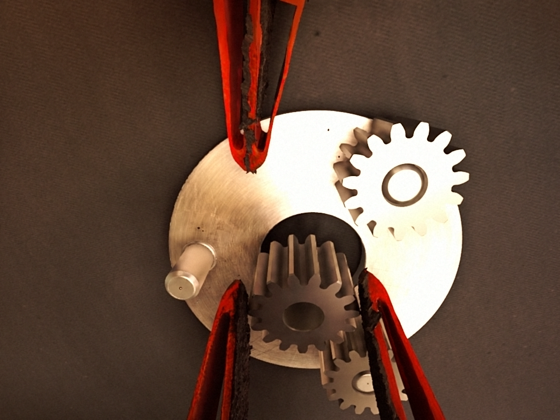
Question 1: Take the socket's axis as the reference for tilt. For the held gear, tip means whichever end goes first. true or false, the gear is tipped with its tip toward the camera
true
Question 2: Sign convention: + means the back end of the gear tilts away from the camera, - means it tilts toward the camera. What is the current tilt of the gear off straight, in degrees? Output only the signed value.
+7
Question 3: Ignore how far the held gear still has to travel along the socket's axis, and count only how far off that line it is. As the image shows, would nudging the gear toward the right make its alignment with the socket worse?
No
